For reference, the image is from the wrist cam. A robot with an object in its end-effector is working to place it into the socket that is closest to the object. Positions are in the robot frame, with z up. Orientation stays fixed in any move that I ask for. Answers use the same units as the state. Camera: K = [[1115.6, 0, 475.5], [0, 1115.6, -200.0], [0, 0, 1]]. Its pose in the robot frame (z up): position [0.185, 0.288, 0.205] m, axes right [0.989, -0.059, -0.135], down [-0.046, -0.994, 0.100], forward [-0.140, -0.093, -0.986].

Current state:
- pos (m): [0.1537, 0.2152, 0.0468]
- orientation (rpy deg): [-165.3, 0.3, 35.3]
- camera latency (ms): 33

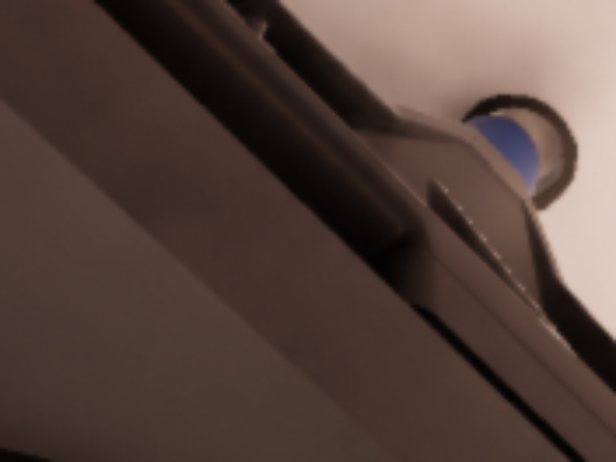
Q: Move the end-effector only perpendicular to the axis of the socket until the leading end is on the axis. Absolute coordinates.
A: [0.1568, 0.2135, 0.0468]
